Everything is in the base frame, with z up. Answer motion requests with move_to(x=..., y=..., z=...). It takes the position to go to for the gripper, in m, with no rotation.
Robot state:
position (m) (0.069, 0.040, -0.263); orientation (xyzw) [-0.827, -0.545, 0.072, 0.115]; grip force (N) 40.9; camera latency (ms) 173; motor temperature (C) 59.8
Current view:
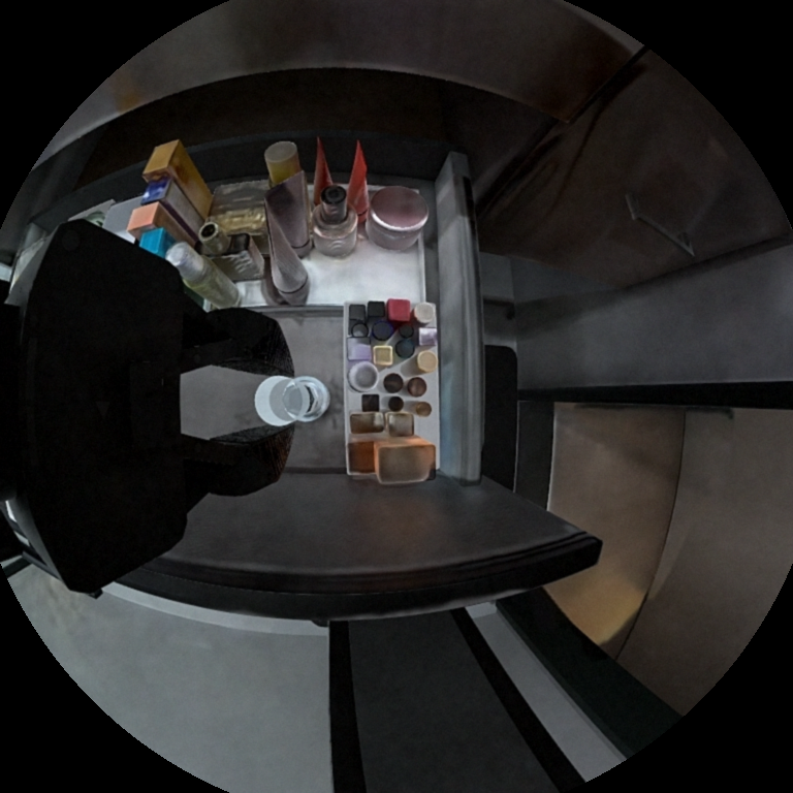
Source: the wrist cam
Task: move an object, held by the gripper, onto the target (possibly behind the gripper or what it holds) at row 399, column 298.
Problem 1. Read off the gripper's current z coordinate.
-0.263 m
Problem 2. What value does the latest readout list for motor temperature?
59.8 C
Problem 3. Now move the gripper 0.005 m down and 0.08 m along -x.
move_to(x=-0.011, y=0.040, z=-0.268)
